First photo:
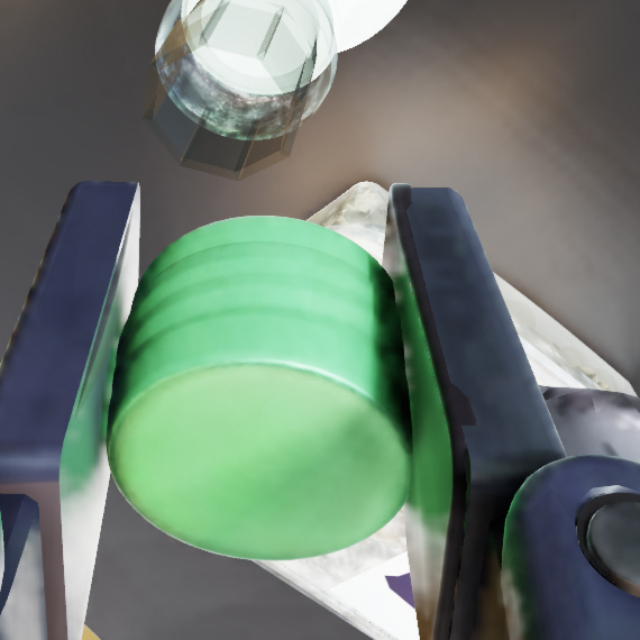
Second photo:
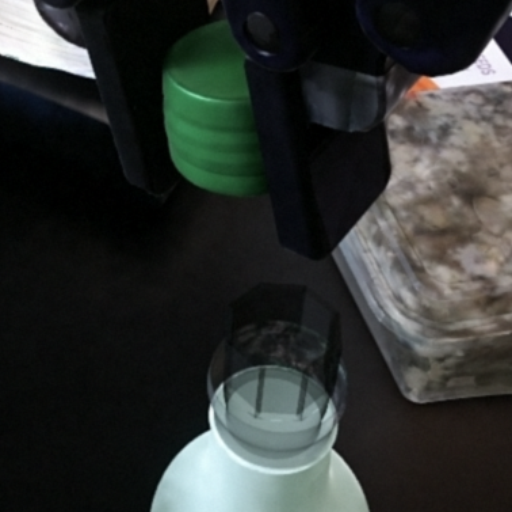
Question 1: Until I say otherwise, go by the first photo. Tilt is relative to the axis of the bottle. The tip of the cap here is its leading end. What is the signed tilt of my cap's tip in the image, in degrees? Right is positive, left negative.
-7°

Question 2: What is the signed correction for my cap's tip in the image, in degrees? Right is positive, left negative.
7°

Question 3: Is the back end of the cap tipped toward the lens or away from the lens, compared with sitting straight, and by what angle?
Toward the lens, 2°

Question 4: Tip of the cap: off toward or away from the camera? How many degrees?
Away, 2°

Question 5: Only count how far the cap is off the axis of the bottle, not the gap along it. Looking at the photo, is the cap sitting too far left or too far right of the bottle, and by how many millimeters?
Too far right, 12 mm

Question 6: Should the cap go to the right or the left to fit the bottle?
It should go to the left.
